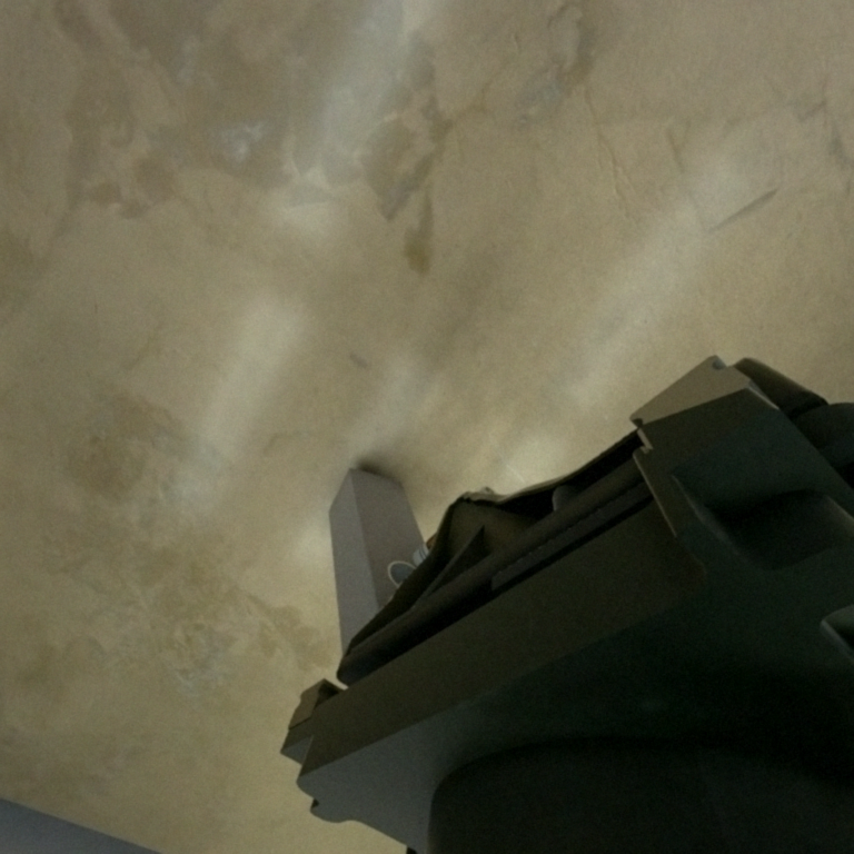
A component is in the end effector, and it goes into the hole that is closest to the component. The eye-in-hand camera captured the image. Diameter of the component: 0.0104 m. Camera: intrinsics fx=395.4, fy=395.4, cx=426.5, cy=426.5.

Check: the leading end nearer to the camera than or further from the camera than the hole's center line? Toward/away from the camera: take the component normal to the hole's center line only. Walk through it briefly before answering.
Leading end at [421, 563], hole at [406, 576]
Gap along the axis ≈ 4.7 mm
Pushed straight in, it lands at [416, 572]
Its miss has a component of 9.2 px further from the camera
Scale that way ≈ 1.51 px/mm
Offset = 9.2 / 1.51 = 6.1 mm
So: Further
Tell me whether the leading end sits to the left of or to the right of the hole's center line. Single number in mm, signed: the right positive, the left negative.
2.7
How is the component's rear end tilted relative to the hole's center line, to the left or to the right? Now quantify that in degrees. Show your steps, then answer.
Leading end at [421, 563]
30 mm back along its center line: [471, 516]
If it were straight, that would be at [456, 506]
The difference has a component of 18.6 px to the right
At about 2.62 px/mm, that's 18.6 / 2.62 = 7.1 mm
Its rear end leans asin(7.1 / 30) = 14° that way, so its leading end points to the left
So: Right, 14°
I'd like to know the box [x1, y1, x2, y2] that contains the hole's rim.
[389, 562, 422, 590]
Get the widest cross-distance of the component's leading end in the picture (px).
26 px
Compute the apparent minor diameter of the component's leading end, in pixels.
13 px
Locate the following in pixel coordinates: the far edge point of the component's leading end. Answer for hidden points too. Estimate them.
[425, 557]
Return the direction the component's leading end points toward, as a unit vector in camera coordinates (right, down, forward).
[-0.65, 0.71, 0.27]
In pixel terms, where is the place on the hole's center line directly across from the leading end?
[411, 567]
